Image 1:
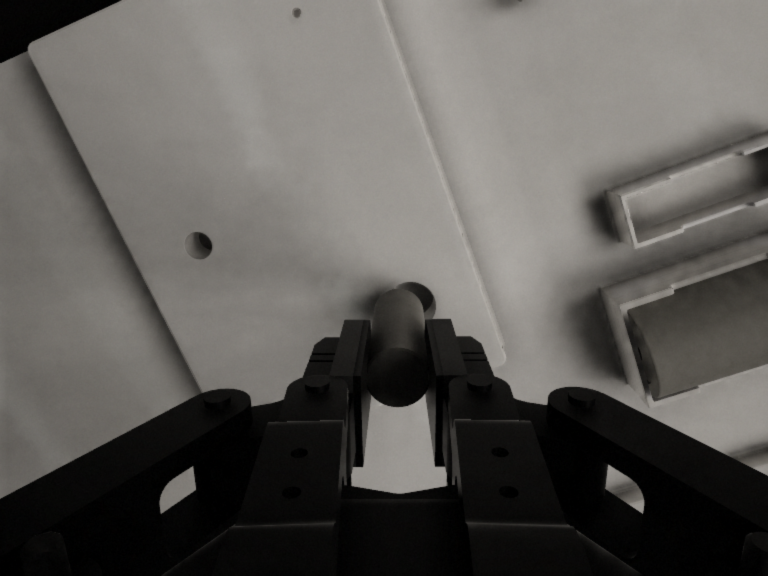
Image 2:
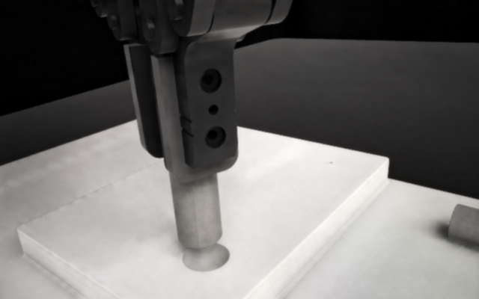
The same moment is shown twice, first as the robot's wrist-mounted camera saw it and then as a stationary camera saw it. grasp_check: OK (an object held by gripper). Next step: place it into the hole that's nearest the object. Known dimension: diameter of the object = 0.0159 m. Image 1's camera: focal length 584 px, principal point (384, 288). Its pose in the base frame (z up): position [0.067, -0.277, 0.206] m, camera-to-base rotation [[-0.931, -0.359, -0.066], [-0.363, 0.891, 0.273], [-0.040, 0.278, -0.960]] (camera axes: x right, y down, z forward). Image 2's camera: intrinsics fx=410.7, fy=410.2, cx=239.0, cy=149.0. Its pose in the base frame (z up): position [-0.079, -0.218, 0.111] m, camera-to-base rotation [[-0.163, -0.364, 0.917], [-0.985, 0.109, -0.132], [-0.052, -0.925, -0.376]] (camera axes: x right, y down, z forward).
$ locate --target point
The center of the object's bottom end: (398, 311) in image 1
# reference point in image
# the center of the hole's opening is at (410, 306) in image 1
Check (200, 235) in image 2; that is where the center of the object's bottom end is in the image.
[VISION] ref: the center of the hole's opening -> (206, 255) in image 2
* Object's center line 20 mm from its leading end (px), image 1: (398, 334)
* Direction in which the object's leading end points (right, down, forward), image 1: [0.03, -0.29, 0.96]
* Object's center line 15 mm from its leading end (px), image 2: (196, 199)
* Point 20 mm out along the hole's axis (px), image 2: (201, 207)
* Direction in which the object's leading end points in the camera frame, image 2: [0.06, 0.92, 0.39]
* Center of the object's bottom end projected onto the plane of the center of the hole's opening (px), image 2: (201, 250)
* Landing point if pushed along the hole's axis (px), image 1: (398, 305)
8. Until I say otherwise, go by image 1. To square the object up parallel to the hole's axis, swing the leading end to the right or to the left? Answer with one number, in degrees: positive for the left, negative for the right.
-1
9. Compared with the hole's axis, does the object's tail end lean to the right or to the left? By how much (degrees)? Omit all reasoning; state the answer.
1° right
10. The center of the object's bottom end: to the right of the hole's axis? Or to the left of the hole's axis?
Left
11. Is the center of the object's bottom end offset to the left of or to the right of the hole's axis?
Left
